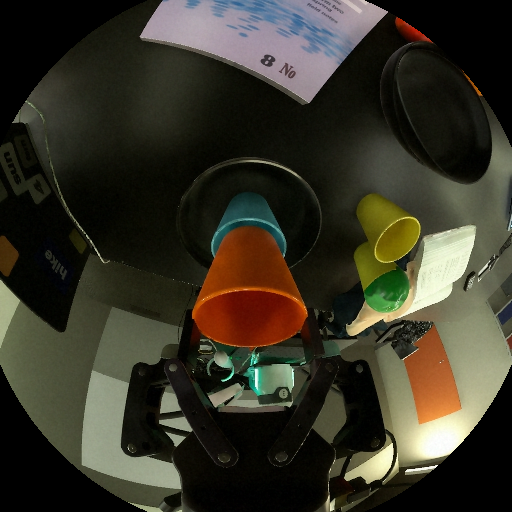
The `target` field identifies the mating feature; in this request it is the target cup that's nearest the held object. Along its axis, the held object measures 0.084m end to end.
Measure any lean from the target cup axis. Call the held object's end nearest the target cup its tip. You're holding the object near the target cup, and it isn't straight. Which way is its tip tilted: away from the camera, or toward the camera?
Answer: away

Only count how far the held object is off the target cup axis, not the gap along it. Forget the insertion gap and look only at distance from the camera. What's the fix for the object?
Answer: Move it away from the camera.
